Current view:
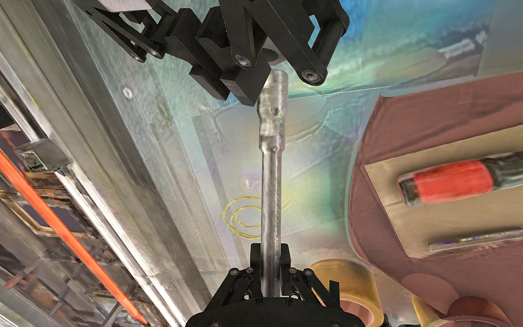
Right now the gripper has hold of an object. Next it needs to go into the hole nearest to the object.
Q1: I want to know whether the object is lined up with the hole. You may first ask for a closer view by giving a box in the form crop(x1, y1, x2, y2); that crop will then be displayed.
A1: crop(170, 0, 360, 190)
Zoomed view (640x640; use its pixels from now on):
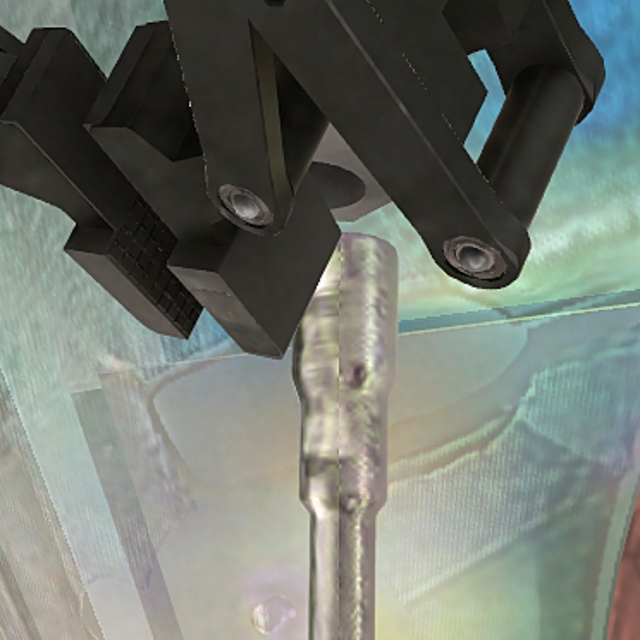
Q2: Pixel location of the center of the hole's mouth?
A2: (311, 187)
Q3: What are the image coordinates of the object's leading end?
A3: (345, 256)
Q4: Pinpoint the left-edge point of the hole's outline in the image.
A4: (256, 182)
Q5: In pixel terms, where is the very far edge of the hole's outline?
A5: (311, 209)
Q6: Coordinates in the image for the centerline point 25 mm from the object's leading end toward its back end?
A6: (344, 363)
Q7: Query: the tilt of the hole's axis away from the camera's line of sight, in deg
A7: 67
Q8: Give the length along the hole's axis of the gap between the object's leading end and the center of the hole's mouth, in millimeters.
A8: 16
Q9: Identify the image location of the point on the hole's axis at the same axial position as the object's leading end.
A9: (306, 256)
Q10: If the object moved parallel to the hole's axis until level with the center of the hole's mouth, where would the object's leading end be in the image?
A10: (350, 185)
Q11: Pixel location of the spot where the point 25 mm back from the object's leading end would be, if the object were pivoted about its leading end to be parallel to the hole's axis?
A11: (337, 366)
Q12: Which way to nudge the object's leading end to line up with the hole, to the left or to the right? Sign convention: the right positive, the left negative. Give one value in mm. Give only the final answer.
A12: -9
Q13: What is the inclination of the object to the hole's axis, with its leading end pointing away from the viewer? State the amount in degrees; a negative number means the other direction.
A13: 7
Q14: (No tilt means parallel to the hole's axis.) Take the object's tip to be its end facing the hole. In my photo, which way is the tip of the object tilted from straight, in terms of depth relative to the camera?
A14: Away from the camera
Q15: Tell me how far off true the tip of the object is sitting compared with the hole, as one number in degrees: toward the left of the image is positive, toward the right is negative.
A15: 3°
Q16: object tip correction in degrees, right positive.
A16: 3
